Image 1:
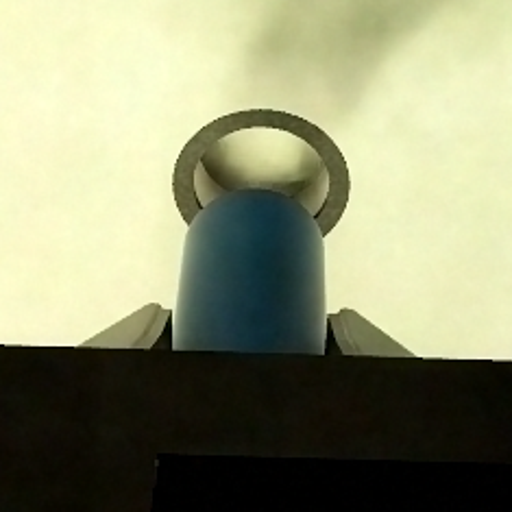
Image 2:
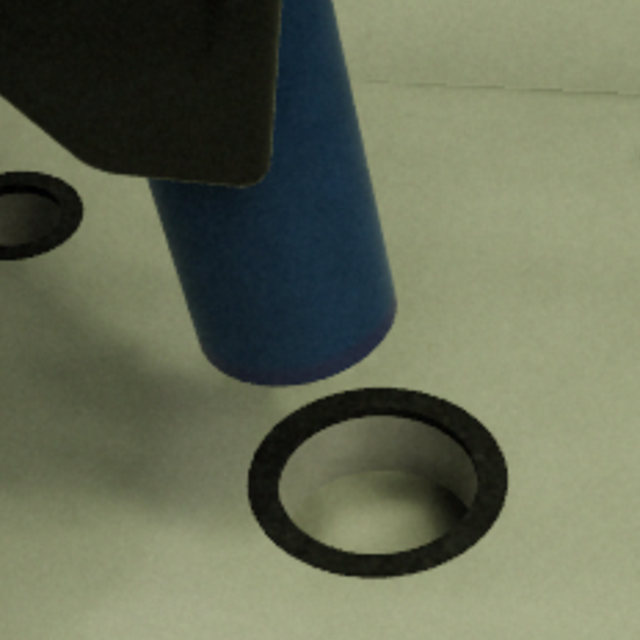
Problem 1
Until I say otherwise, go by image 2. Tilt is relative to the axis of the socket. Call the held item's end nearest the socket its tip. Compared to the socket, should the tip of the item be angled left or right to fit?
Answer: Left.
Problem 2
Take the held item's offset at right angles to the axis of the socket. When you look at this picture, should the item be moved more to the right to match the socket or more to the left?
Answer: right
